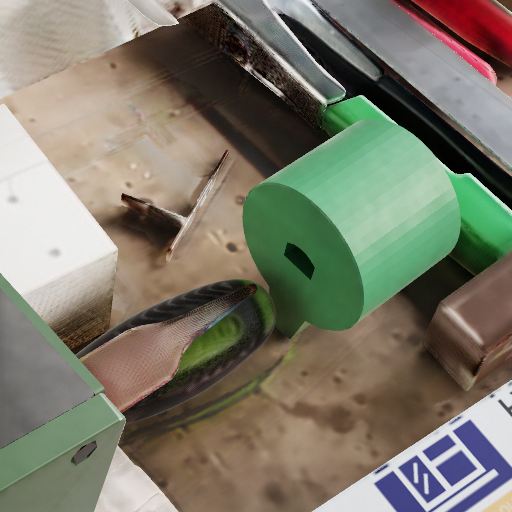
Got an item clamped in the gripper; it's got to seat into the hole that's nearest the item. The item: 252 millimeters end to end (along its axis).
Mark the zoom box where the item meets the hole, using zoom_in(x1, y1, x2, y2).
zoom_in(170, 190, 340, 360)
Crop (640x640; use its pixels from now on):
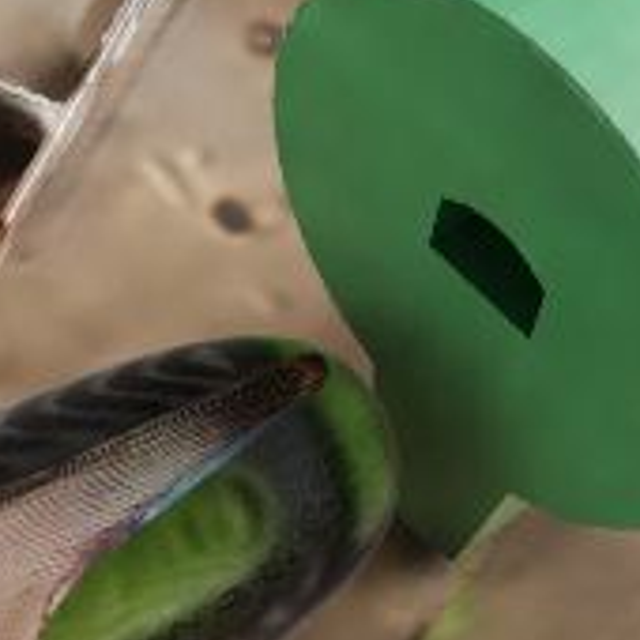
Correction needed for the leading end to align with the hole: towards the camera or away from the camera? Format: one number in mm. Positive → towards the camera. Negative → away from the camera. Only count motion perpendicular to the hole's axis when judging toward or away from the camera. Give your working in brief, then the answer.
Leading end at [319, 363], hole at [488, 260]
Gap along the axis ≈ 18.3 mm
Pushed straight in, it lands at [461, 266]
Its miss has a component of 25.7 px away from the camera
Scale that way ≈ 5.55 px/mm
Offset = 25.7 / 5.55 = 4.6 mm
Answer: 4.6
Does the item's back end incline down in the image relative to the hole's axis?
no
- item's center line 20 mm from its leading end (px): [158, 462]
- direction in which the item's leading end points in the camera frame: [0.72, -0.42, 0.55]
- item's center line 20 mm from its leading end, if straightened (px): [158, 475]
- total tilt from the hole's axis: 5°
